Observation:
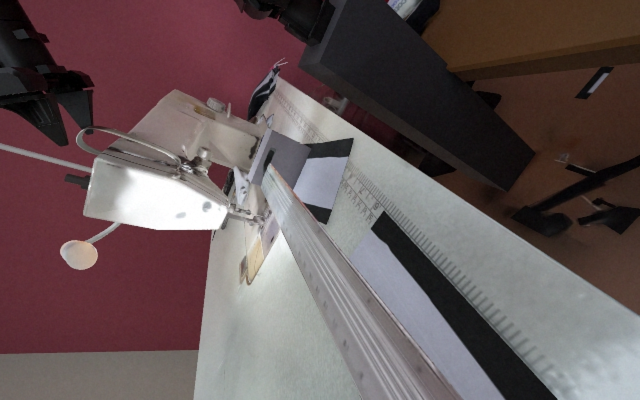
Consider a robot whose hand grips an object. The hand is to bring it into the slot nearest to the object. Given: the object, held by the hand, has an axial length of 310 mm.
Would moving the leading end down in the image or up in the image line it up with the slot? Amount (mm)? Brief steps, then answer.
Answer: Leading end at [265, 175], slot at [267, 162]
Gap along the axis ≈ 47.9 mm
Pushed straight in, it lands at [258, 164]
Its miss has a component of 0.8 px down in the image
Scale that way ≈ 0.77 px/mm
Offset = 0.8 / 0.77 = 1.0 mm
Final answer: Up, 1.0 mm
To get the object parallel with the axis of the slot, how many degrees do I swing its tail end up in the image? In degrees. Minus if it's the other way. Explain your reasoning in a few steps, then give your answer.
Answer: Leading end at [265, 175]
50 mm back along its center line: [274, 190]
If it were straight, that would be at [274, 191]
The difference has a component of 0.5 px up in the image
At about 1.02 px/mm, that's 0.5 / 1.02 = 0.5 mm
Its tail end leans asin(0.5 / 50) = 1° that way, so its leading end points down in the image
Final answer: -1
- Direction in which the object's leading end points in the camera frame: [-0.37, -0.37, 0.85]
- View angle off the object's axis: 19°
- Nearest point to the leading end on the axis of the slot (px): [275, 173]
